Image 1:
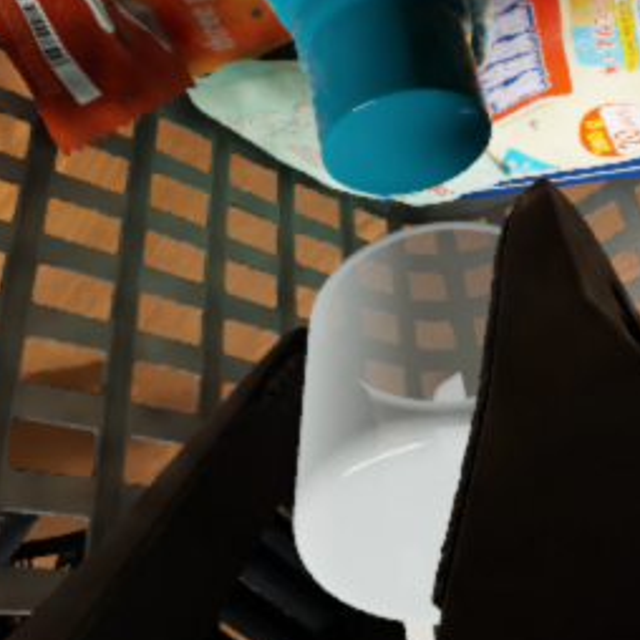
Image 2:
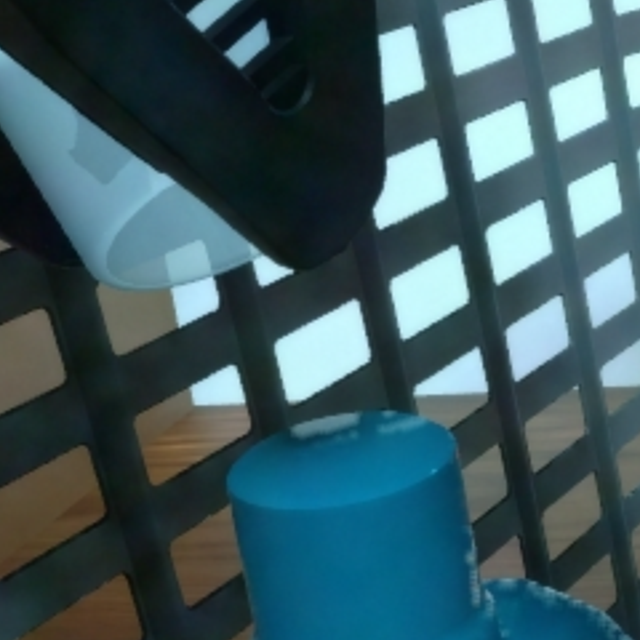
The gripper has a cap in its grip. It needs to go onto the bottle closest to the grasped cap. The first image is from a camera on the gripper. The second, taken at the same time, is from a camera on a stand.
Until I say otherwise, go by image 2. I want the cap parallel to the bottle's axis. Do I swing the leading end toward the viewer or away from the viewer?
toward

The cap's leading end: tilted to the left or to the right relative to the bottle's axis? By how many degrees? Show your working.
Leading end at (237, 201)
10 mm back along its center line: (192, 115)
If it were straight, that would be at (217, 103)
The difference has a component of 26.7 px to the left
At about 10.13 px/mm, that's 26.7 / 10.13 = 2.6 mm
Its rear end leans asin(2.6 / 10) = 15° that way, so its leading end points to the right
Final answer: right, 15°
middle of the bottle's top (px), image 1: (409, 151)
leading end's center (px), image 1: (447, 320)
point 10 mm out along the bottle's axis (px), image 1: (421, 208)
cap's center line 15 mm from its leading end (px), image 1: (458, 430)
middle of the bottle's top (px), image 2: (340, 451)
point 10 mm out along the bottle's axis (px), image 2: (324, 366)
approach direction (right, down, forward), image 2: [0.13, 0.92, 0.37]
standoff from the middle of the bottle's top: 29.7 mm
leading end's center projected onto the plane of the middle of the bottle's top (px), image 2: (289, 464)
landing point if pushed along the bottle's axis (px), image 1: (405, 127)
